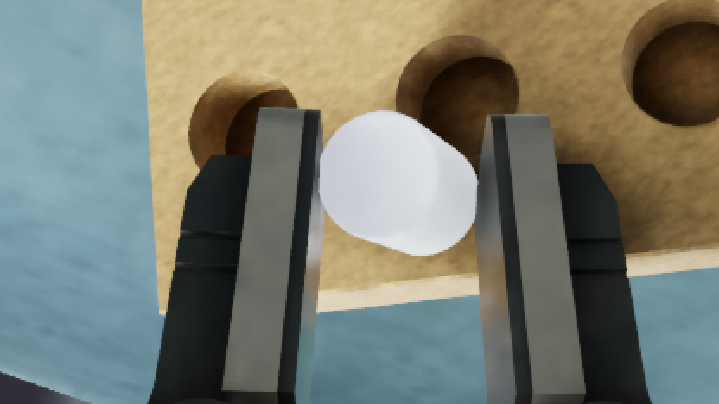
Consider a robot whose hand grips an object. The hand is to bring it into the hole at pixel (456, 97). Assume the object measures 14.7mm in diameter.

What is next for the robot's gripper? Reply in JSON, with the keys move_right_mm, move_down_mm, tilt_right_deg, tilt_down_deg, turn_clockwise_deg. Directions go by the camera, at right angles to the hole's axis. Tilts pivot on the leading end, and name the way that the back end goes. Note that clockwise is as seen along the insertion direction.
{"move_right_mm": 3.6, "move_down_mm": -13.4, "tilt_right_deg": -1, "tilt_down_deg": 0, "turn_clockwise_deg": 0}
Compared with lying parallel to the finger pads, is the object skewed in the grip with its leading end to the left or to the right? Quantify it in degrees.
19° right
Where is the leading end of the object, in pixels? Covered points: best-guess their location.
[424, 198]
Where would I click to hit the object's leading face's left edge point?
[369, 200]
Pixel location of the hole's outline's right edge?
[518, 93]
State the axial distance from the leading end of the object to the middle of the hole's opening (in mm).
2.1
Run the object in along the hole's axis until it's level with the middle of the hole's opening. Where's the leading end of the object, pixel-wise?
[429, 200]
